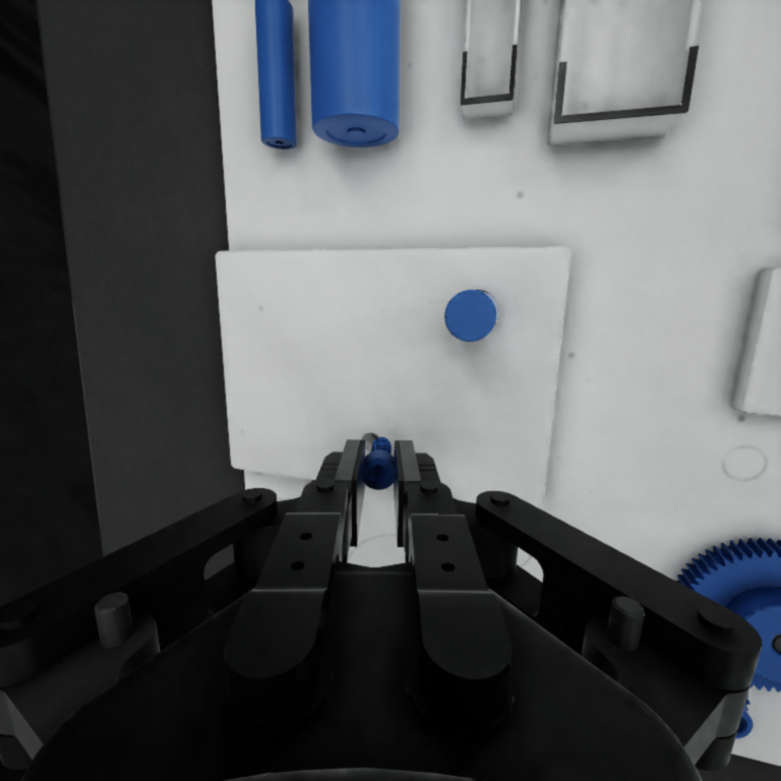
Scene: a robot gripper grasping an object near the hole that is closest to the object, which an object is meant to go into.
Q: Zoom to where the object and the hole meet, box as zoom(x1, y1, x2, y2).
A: zoom(330, 380, 440, 490)
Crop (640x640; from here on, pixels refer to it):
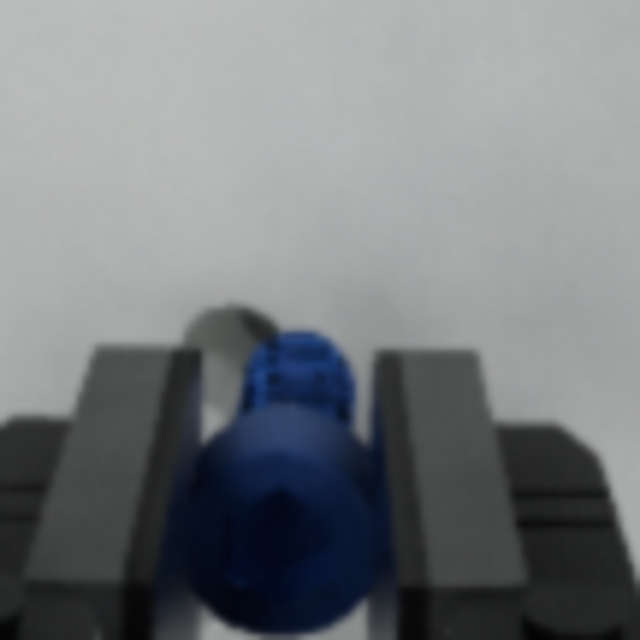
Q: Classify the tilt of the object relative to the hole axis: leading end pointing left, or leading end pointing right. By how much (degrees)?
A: left, 14°
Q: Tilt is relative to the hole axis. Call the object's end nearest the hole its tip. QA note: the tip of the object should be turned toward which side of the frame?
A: Right
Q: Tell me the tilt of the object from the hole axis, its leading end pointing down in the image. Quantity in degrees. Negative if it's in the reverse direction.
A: 0
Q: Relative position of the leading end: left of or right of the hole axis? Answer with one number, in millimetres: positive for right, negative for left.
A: 7.9
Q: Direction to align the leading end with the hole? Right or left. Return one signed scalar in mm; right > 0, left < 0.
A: -7.9
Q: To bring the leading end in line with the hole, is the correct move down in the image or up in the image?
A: down
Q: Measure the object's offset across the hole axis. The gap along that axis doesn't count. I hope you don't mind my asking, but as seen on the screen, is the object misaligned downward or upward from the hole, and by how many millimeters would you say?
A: Upward, 2.3 mm
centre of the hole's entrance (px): x=235, y=361
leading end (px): x=299, y=383
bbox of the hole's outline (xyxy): [181, 306, 289, 416]
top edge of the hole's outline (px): x=234, y=306
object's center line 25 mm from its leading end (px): x=282, y=526
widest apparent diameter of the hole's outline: 116 px
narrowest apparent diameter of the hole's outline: 103 px
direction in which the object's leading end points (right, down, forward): [0.02, -0.23, 0.97]
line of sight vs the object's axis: 21°
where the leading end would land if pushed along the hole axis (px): x=333, y=343
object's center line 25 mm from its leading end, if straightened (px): x=186, y=517
